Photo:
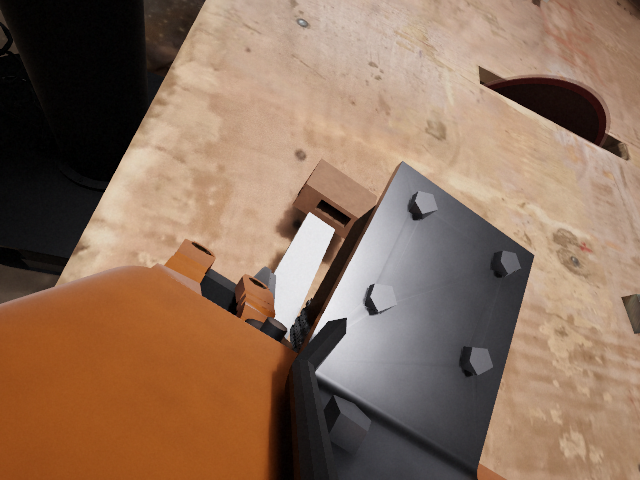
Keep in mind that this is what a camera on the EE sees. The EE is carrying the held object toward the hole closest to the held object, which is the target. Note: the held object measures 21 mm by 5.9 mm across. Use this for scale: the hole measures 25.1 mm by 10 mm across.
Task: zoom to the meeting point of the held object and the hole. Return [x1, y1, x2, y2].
[210, 160, 370, 320]
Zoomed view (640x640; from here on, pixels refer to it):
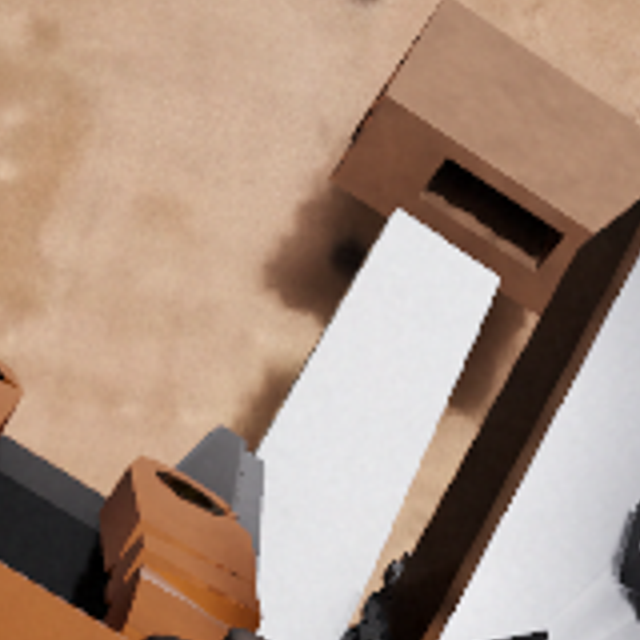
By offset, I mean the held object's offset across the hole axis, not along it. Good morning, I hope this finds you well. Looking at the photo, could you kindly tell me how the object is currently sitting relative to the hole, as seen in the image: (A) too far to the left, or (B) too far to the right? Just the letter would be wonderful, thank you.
A
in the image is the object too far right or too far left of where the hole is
too far left
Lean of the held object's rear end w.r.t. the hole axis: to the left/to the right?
left
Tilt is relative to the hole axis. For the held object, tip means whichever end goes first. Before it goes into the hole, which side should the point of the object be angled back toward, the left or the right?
It should be angled back toward the left.
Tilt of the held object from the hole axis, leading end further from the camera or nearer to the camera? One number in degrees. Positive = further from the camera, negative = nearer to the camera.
-3.3
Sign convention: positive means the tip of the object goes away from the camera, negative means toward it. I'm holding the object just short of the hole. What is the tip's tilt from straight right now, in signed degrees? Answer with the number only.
-3.3
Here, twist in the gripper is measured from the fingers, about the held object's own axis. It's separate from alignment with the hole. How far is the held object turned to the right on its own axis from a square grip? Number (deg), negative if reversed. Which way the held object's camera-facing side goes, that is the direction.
0.3
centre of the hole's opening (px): x=491, y=215
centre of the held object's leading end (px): x=440, y=254
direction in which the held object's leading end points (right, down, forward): [0.28, -0.59, 0.76]
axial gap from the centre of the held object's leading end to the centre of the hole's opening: 15.5 mm
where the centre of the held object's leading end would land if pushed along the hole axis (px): x=461, y=208
